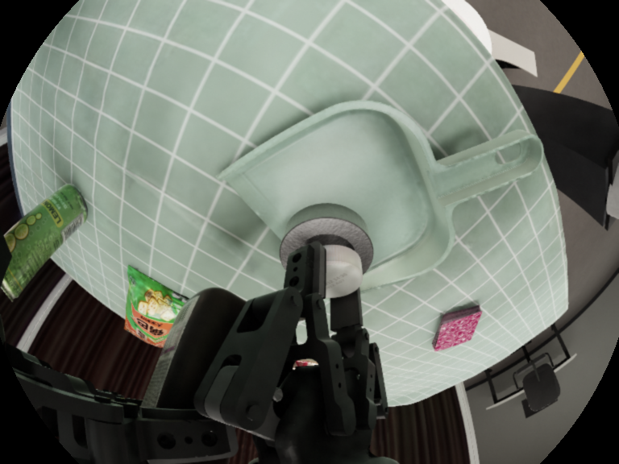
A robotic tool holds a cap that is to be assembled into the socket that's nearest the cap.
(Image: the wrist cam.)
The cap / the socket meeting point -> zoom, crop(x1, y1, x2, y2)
crop(270, 190, 410, 330)
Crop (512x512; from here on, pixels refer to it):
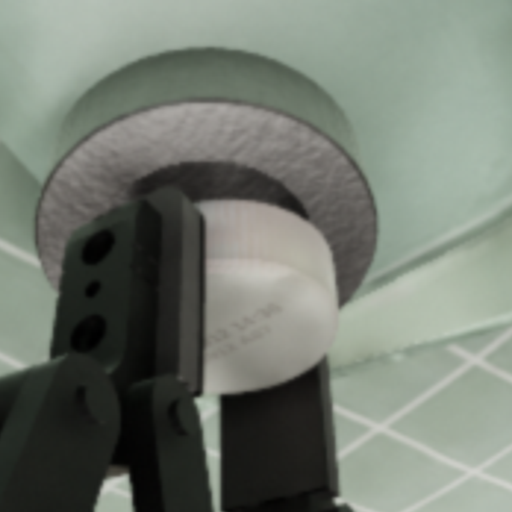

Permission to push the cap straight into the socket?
Not yet. Swing the cap's back end 8 deg to the near side, pivoting on its leading end. Move the cap 3.5 mm left. Then slide it straight in.
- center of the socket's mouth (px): [206, 248]
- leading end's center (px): [224, 271]
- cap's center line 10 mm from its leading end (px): [225, 314]
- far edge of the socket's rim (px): [208, 321]
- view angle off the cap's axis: 52 deg
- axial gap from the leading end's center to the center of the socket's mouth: 7.2 mm
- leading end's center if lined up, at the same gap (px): [206, 273]
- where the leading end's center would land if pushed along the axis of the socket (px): [223, 246]
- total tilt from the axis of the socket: 8 deg
